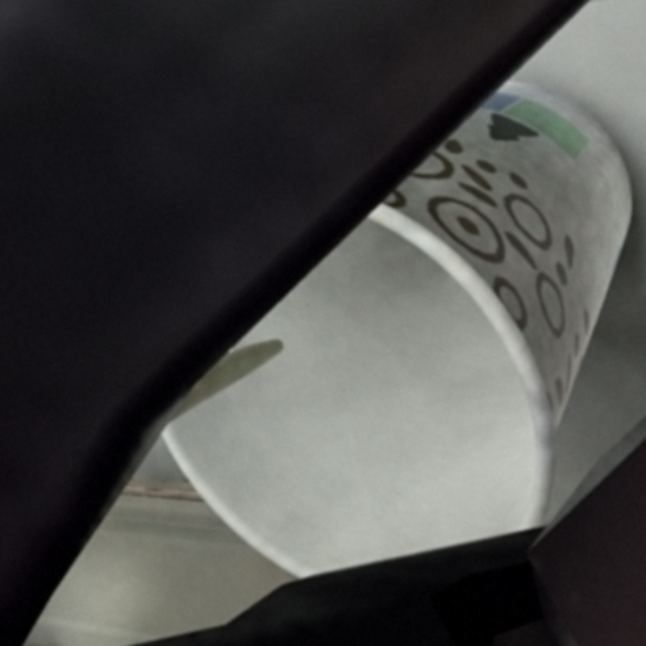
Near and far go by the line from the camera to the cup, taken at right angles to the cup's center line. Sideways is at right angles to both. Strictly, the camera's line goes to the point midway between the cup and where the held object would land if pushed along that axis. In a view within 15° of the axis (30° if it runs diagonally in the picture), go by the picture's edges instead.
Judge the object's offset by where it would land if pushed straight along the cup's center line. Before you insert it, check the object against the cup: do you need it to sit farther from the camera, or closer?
Farther

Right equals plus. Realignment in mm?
13 mm

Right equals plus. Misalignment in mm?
-13 mm

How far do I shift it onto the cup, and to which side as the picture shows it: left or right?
13 mm to the right

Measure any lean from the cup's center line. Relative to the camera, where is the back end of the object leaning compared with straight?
Toward the camera

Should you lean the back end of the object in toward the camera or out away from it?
away
